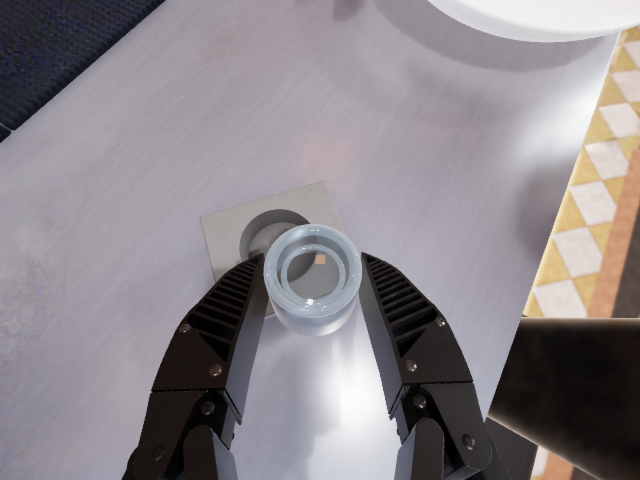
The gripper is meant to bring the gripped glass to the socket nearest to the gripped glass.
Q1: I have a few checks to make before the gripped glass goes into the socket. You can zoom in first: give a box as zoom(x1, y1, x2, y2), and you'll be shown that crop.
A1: zoom(140, 130, 480, 470)
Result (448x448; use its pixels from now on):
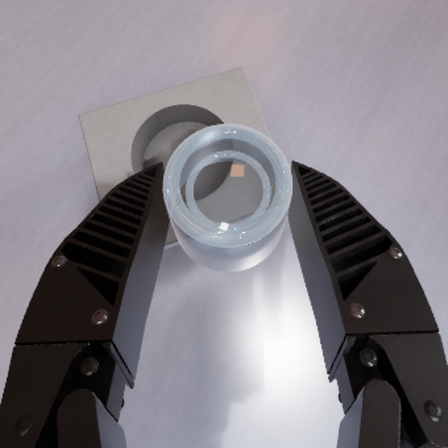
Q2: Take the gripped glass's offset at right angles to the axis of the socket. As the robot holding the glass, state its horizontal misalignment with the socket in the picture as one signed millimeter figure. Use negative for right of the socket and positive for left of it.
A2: -23.1 mm
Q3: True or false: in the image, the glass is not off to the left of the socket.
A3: True
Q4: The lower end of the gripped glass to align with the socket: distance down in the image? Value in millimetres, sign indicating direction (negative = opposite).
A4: -31.0
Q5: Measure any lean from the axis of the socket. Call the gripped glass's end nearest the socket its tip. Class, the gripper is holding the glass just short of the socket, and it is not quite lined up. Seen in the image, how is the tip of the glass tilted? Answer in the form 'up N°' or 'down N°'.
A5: down 10°
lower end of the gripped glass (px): (228, 212)
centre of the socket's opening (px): (182, 151)
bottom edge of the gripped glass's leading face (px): (228, 272)
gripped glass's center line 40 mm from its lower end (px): (228, 181)
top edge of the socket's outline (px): (185, 104)
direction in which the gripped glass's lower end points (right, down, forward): [-0.02, 0.44, 0.90]
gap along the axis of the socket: 11.7 mm
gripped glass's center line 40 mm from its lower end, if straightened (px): (231, 202)
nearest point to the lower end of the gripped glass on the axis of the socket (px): (180, 145)
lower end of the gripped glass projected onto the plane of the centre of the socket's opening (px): (228, 214)
